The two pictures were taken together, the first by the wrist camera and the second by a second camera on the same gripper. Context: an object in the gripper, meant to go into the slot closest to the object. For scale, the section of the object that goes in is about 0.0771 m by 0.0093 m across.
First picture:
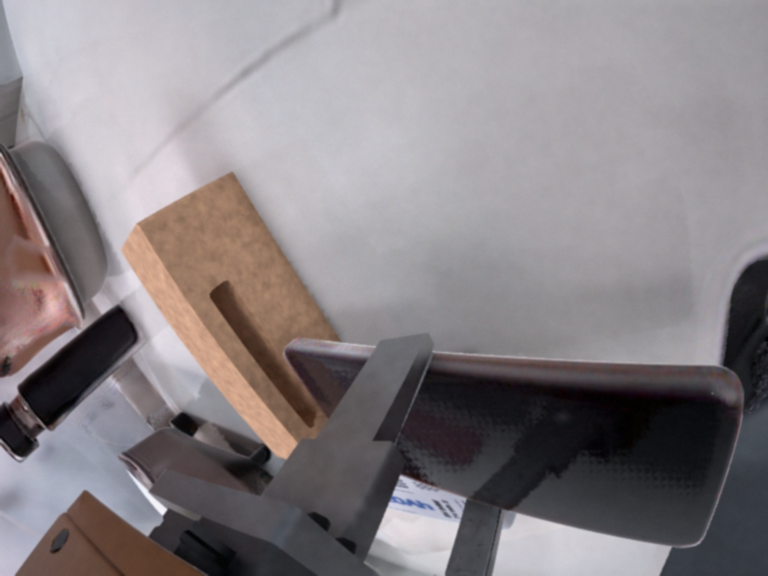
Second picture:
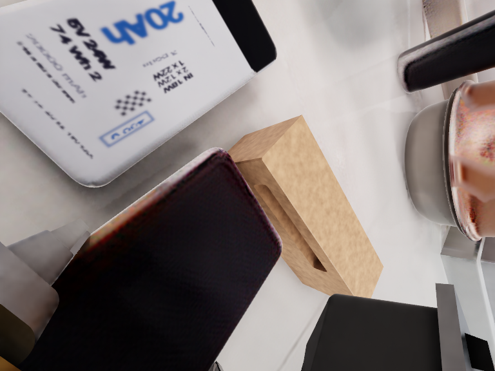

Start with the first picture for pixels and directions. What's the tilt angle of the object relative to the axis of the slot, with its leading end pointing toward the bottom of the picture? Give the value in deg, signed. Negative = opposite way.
-10
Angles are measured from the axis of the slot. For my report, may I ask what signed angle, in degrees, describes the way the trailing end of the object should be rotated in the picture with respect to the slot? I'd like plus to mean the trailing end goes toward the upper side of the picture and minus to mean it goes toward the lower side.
+10°
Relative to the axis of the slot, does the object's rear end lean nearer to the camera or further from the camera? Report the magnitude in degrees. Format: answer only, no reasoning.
nearer, 3 degrees
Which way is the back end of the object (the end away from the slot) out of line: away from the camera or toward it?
Toward it
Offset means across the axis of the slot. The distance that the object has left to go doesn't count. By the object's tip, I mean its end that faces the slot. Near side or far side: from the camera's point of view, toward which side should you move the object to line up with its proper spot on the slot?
Near side
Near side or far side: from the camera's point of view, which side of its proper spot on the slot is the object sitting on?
Far side
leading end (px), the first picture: (324,403)
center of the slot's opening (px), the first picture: (269,358)
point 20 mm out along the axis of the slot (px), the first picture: (293,355)
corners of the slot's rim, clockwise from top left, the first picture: (207,293), (227,278), (325,411), (310,430)
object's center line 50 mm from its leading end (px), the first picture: (399,425)
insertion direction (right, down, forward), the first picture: [-0.72, 0.20, 0.66]
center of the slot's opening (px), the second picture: (293,232)
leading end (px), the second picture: (252,198)
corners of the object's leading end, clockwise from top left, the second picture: (217,150), (226,147), (284,241), (274,240)
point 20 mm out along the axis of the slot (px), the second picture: (275,257)
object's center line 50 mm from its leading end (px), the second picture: (192,266)
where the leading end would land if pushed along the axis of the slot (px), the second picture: (258,192)
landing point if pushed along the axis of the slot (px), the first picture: (318,403)
